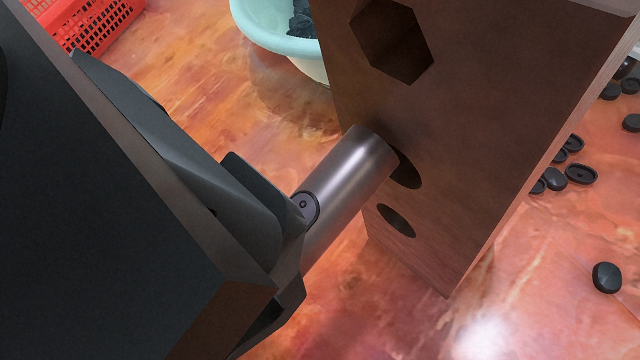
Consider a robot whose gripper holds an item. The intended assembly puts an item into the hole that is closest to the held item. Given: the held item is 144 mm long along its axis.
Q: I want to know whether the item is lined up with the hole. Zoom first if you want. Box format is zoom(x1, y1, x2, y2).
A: zoom(270, 40, 480, 250)
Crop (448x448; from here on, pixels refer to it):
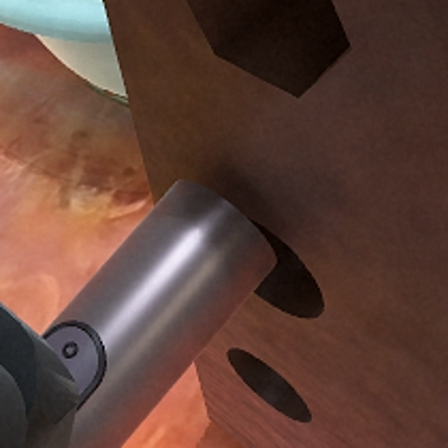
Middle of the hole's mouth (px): [263, 266]
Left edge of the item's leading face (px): [174, 183]
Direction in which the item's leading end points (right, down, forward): [0.65, -0.75, 0.12]
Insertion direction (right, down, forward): [0.68, -0.70, 0.22]
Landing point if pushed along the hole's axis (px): [239, 209]
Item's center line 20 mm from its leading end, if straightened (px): [147, 304]

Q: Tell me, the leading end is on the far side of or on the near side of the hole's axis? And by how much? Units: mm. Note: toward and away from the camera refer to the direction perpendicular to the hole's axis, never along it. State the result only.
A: 11.9 mm to the near side

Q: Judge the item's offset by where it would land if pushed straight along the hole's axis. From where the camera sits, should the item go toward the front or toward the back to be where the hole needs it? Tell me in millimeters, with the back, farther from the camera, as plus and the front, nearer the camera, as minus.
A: +11.9 mm

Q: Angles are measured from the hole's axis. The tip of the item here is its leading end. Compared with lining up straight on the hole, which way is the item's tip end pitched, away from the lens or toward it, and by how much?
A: Toward the lens, 6°

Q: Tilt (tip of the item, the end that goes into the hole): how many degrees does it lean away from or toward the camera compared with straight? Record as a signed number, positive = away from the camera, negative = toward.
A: -6°

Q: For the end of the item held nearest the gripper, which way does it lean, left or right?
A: right

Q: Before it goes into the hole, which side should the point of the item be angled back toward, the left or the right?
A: It should be angled back toward the right.
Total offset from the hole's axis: 15.7 mm
